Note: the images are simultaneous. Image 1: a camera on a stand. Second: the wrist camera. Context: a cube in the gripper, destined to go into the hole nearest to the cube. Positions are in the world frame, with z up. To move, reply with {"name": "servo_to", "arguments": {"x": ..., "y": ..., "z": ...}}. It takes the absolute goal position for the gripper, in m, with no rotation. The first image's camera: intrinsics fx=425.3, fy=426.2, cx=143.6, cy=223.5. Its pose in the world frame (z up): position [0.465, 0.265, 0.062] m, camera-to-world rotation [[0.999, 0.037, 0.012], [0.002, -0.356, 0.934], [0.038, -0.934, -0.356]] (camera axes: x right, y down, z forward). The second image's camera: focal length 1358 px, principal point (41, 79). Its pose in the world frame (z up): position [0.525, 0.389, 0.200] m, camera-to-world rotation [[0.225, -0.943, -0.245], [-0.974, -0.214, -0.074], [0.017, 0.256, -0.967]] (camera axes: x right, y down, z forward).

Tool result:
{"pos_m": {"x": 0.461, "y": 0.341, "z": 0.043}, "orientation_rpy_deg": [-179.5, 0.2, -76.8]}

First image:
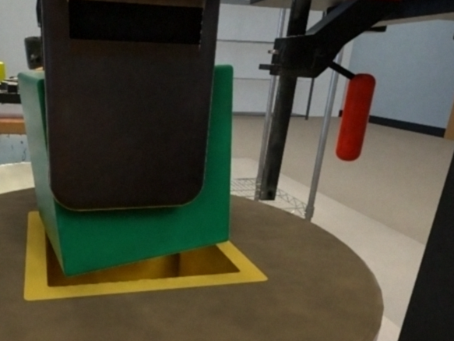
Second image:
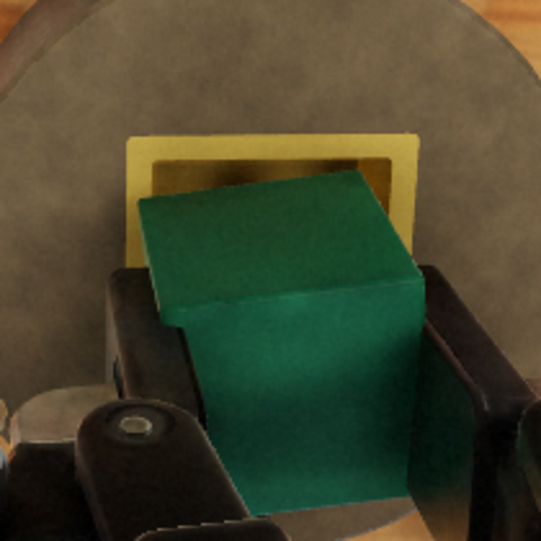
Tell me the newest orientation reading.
[-179.5, 0.2, -76.8]

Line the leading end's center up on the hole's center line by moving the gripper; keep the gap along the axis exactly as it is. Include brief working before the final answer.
Now at {"x": 0.461, "y": 0.341, "z": 0.043}
Move by {"x": 0.001, "y": -0.002, "z": 0.000}
x: 0.461 + 0.001 = 0.462
y: 0.341 - 0.002 = 0.339
z: 0.043 + 0.000 = 0.043
Answer: {"name": "servo_to", "arguments": {"x": 0.462, "y": 0.339, "z": 0.043}}

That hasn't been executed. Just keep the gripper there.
{"name": "servo_to", "arguments": {"x": 0.461, "y": 0.341, "z": 0.043}}
